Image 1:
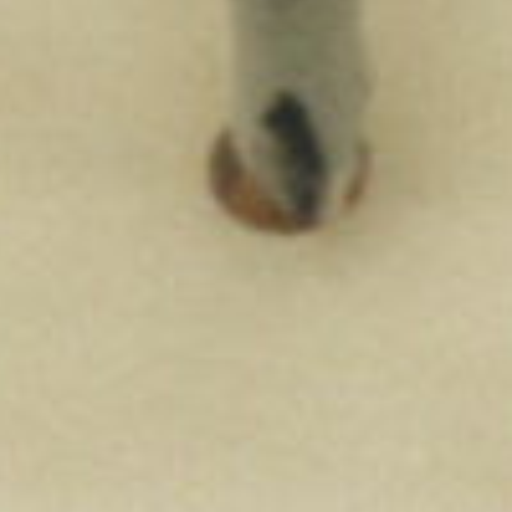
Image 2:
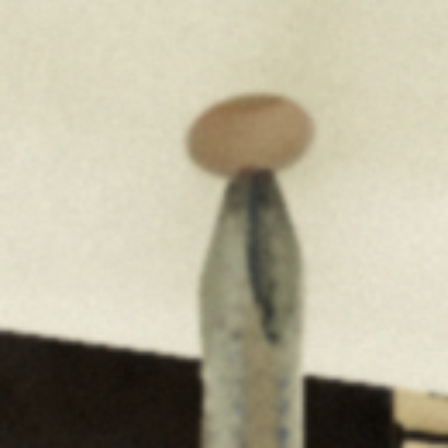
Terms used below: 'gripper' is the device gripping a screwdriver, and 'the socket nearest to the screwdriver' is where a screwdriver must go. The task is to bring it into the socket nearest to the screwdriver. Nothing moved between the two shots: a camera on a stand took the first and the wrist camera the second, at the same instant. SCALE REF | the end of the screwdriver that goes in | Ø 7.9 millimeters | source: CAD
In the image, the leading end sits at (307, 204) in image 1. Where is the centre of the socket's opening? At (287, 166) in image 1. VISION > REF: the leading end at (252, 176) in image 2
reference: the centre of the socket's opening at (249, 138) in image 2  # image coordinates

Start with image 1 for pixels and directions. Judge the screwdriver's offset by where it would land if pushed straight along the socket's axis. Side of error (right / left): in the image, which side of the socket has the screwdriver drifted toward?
Right
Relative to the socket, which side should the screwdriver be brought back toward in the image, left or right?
Left
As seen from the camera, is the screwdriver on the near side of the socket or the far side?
near
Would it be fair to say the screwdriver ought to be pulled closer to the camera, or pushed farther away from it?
pushed
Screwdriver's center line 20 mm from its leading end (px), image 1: (298, 59)
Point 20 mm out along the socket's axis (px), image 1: (278, 23)
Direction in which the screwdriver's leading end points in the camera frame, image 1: [0.18, 0.49, 0.85]
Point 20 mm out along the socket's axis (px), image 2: (249, 312)
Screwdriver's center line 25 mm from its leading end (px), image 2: (252, 390)
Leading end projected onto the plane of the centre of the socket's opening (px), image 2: (252, 168)
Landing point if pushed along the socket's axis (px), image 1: (307, 211)
